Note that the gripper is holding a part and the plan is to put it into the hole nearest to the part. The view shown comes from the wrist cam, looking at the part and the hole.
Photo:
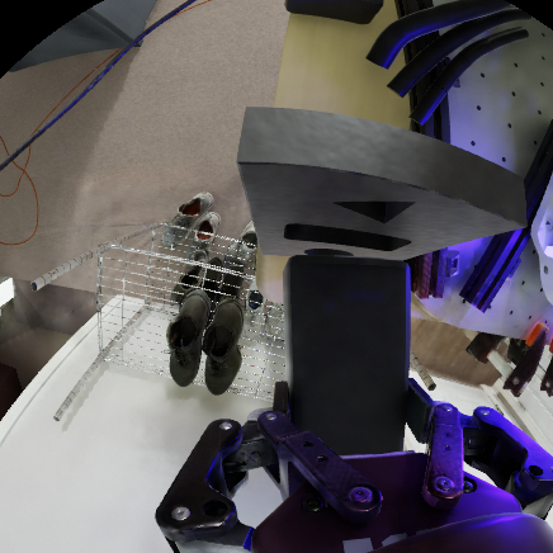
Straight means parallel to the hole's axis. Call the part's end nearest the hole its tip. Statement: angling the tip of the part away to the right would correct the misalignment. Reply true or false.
true
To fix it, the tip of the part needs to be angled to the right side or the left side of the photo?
It needs to be angled to the right side.
